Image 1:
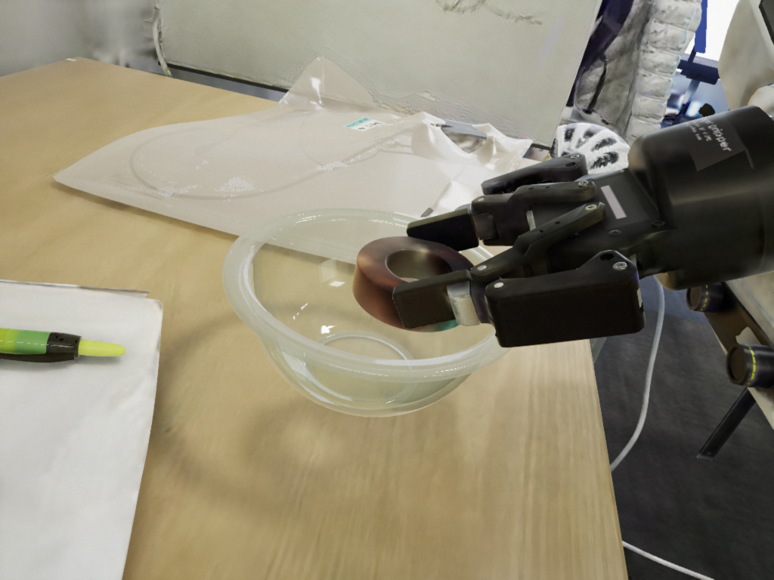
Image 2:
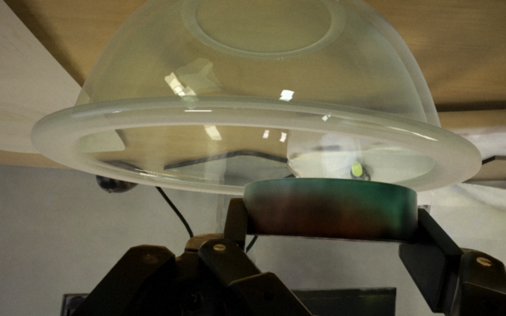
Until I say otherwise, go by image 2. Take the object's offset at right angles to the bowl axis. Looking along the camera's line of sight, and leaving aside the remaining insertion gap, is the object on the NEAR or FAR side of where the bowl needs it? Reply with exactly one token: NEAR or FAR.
NEAR
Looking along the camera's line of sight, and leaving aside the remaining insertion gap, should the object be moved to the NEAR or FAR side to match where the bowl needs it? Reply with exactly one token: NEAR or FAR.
FAR
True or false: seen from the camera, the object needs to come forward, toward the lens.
False
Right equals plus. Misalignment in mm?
30.9 mm
